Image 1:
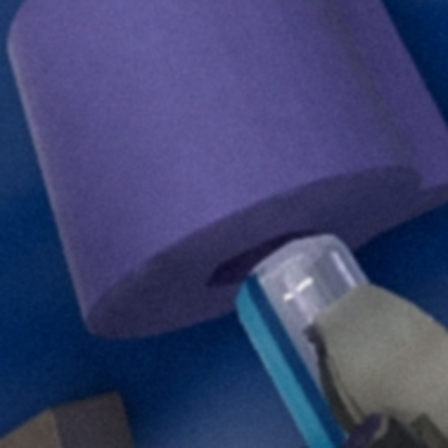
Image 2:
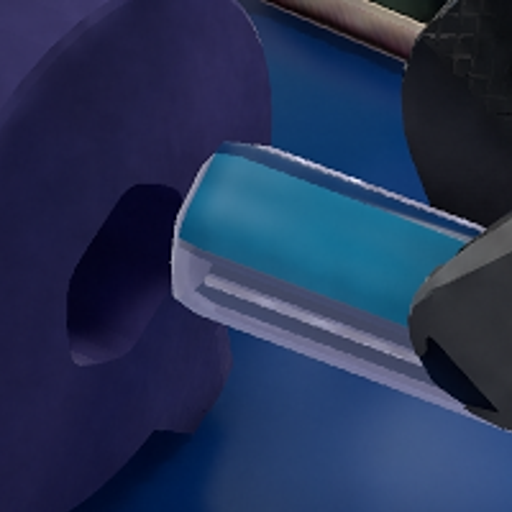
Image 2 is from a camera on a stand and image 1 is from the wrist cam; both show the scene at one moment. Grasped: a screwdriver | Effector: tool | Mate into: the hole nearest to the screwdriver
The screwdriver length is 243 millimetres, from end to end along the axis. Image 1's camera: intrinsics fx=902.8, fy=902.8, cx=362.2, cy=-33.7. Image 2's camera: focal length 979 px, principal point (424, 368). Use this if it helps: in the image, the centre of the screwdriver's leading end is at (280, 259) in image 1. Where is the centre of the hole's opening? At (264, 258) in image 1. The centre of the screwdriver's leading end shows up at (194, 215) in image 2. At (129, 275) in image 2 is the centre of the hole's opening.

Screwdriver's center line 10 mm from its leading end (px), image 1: (307, 305)
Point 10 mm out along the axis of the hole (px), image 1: (282, 306)
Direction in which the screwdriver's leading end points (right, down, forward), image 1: [-0.54, -0.70, 0.46]
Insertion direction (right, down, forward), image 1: [-0.41, -0.79, 0.46]
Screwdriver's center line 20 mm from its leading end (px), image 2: (347, 272)
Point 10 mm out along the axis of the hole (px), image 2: (200, 307)
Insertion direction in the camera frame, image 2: [-0.90, -0.40, 0.15]
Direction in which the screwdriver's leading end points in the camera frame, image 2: [-0.94, -0.35, 0.01]
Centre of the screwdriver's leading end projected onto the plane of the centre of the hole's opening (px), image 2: (168, 203)
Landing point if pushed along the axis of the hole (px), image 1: (273, 240)
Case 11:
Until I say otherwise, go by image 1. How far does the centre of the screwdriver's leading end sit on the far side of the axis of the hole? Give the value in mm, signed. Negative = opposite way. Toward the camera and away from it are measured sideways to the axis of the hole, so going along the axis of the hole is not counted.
-9.8
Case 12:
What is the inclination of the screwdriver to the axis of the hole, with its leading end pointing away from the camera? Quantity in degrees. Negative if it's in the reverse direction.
3
